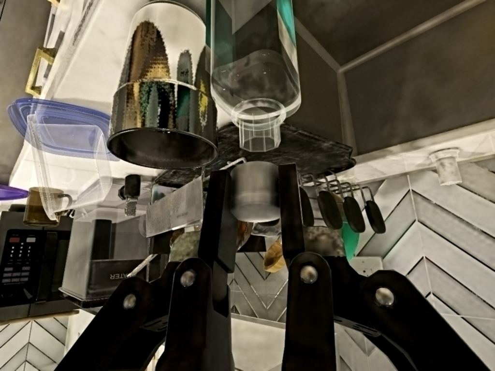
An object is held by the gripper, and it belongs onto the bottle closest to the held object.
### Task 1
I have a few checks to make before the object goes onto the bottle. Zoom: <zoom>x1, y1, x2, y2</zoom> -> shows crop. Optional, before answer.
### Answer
<zoom>190, 100, 320, 230</zoom>
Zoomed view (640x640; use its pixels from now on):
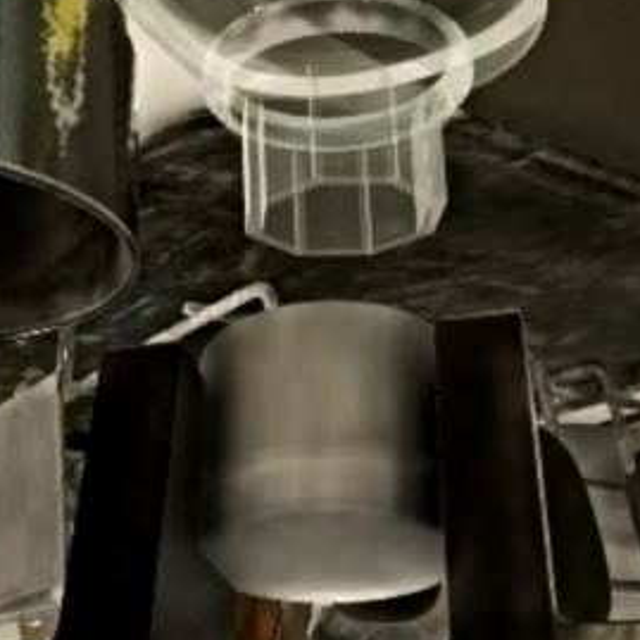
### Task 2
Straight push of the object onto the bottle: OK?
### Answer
No. Swing the object's back end 11 degrees away from the viewer, pivoting on its leading end. Move the object 2.0 mm to the right and 6.2 mm toward the viewer. Then push it straight on.
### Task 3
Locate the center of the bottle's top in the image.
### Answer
[344, 220]
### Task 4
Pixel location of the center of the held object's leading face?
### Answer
[327, 365]
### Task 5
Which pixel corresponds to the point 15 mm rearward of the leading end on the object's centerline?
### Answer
[331, 520]
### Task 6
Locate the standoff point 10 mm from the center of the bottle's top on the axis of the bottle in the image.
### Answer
[349, 328]
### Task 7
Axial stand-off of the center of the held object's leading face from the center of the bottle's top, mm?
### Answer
11.3 mm
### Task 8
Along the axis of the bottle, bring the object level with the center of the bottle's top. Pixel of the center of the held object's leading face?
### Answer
[322, 248]
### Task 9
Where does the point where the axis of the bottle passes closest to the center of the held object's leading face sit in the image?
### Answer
[349, 342]
